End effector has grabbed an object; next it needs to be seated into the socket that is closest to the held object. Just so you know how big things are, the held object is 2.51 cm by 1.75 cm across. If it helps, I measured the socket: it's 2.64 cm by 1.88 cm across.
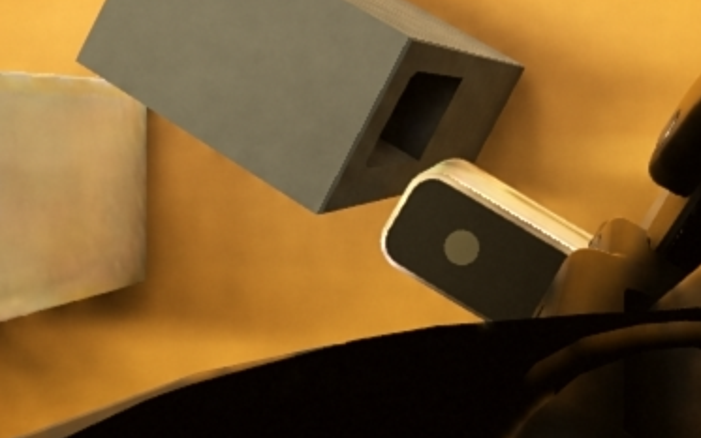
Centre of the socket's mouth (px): (416, 119)
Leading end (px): (409, 196)
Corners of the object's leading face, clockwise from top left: (417, 167), (442, 155), (403, 221), (371, 246)
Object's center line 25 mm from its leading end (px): (533, 270)
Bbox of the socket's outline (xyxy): [361, 70, 463, 169]
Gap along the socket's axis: 7.5 mm
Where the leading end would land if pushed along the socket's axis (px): (375, 175)
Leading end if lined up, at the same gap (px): (450, 139)
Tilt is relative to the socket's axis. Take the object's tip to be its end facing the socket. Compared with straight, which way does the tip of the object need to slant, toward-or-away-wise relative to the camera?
Away from the camera
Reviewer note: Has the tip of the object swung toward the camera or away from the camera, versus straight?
The tip has swung 10° toward the camera.
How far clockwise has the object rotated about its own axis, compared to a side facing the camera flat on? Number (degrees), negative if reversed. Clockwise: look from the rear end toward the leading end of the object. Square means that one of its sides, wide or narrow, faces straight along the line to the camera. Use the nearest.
-12
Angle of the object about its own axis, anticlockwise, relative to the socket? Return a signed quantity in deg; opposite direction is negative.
-3
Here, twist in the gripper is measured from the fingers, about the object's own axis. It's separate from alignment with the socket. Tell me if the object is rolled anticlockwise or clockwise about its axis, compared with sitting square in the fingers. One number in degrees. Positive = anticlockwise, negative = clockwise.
-2
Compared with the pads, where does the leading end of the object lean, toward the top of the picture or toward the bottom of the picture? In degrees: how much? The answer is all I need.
Up, 1 degree
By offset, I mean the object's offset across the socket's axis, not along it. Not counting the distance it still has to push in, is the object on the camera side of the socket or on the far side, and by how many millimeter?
On the camera side, 3.3 mm.
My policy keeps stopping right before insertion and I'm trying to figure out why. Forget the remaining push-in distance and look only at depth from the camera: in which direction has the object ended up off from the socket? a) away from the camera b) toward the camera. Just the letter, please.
b
